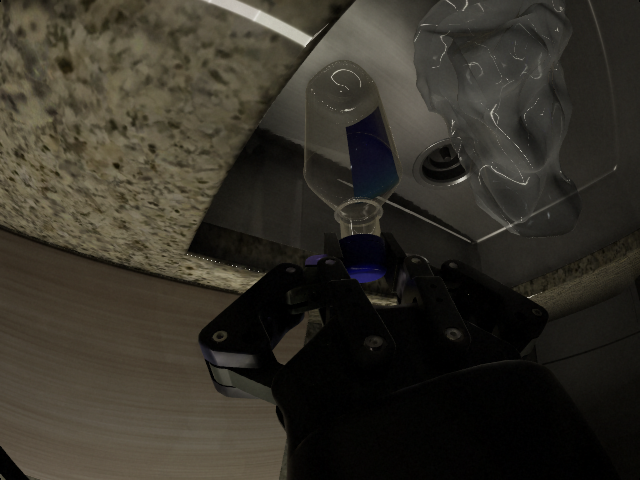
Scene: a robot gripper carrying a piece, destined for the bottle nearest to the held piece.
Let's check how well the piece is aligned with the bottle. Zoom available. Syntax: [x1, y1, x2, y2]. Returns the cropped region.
[300, 180, 400, 280]
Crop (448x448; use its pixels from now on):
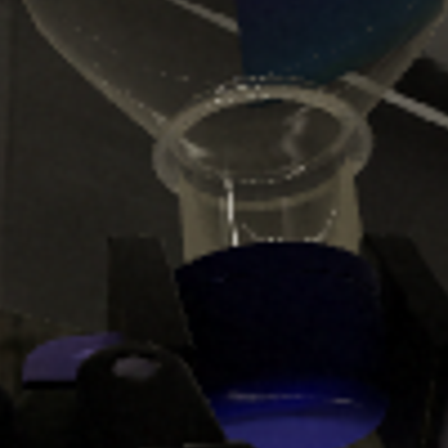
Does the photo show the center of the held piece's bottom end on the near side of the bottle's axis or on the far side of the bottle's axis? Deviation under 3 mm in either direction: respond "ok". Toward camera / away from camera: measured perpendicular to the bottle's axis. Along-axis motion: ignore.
Near side
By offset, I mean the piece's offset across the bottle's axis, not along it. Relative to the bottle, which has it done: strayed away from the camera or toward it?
toward
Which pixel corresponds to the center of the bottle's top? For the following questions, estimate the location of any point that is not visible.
[276, 280]
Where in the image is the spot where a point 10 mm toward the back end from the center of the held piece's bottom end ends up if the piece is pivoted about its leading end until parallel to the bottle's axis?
[273, 361]
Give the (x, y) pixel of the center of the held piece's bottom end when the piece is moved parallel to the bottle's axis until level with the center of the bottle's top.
[264, 263]
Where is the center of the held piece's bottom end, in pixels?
[266, 292]
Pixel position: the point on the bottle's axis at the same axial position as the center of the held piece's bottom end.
[279, 308]
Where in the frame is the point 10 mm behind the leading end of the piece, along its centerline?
[273, 361]
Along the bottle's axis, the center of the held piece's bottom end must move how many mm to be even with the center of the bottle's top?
4.3 mm
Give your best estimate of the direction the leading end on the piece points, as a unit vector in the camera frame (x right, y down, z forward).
[-0.03, -0.89, 0.45]
